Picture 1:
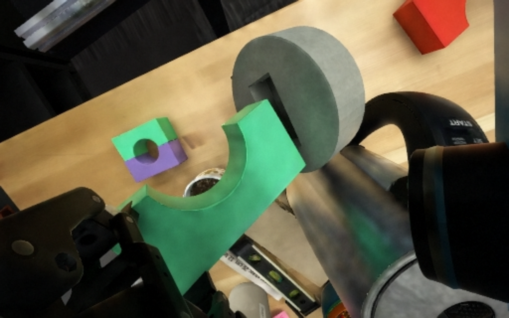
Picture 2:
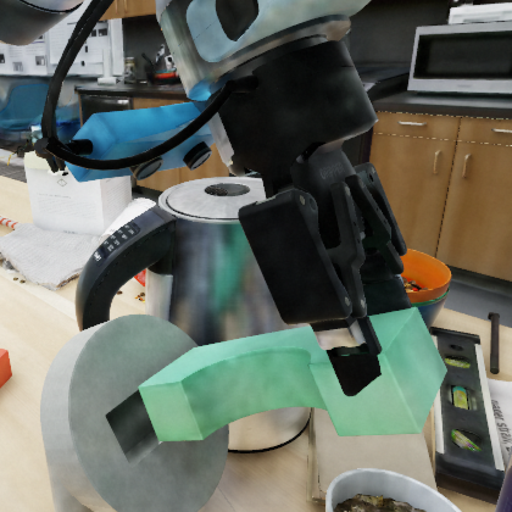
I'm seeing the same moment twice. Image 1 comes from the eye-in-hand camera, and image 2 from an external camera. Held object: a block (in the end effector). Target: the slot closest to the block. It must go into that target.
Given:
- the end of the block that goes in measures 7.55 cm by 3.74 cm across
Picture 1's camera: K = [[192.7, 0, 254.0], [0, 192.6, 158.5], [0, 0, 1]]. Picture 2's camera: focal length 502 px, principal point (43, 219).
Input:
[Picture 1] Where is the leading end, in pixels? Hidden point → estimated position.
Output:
(276, 134)

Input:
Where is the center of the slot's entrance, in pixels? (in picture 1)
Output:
(273, 115)

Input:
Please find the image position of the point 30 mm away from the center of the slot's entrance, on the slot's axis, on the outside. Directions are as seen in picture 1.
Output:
(252, 127)

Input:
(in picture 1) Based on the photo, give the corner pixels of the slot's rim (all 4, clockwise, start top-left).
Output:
(248, 86), (268, 71), (301, 146), (278, 149)

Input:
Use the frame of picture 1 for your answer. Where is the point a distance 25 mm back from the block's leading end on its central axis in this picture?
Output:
(259, 150)

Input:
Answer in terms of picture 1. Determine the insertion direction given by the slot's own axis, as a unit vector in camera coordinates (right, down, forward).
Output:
[0.74, -0.50, 0.46]

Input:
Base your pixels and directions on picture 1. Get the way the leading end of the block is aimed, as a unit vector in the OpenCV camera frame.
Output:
[0.69, -0.64, 0.34]

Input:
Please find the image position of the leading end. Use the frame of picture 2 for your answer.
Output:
(176, 391)

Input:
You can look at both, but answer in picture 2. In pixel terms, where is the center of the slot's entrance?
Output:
(154, 411)

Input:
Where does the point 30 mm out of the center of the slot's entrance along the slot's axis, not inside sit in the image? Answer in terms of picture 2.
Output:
(182, 409)

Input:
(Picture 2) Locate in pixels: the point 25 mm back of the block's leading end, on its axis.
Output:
(206, 387)

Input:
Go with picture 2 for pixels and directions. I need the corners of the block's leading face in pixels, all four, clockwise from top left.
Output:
(136, 387), (193, 347), (212, 394), (157, 441)

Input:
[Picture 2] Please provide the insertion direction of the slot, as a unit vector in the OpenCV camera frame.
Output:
[-0.44, 0.37, 0.82]

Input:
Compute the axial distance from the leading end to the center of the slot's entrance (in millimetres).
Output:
11.4 mm

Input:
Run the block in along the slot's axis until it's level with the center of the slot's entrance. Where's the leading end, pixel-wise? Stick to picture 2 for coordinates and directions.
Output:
(166, 392)

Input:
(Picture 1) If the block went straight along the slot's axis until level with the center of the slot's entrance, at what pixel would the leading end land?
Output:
(284, 129)

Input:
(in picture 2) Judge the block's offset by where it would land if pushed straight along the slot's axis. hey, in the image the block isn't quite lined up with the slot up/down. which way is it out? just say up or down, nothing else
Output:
up

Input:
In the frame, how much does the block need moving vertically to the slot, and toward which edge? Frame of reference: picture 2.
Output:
11.9 mm, toward the bottom edge

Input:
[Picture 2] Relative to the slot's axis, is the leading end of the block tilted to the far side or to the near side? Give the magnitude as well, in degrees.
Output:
Near side, 11 degrees

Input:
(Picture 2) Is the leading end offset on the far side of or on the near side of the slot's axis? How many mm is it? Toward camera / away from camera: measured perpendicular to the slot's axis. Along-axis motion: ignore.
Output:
Far side, 13.7 mm

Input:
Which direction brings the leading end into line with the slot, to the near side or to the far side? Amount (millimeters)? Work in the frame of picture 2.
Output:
Near side, 13.7 mm

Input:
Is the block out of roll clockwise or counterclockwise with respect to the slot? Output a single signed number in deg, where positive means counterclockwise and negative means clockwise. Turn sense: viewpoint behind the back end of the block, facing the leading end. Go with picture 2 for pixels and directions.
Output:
-5

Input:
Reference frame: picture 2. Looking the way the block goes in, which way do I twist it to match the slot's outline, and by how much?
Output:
Counterclockwise, 5°

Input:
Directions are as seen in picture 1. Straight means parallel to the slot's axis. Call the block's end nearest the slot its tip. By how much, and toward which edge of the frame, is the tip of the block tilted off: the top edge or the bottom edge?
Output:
9° toward the top edge

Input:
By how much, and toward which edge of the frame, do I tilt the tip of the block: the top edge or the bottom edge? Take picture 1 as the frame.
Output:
9° toward the bottom edge
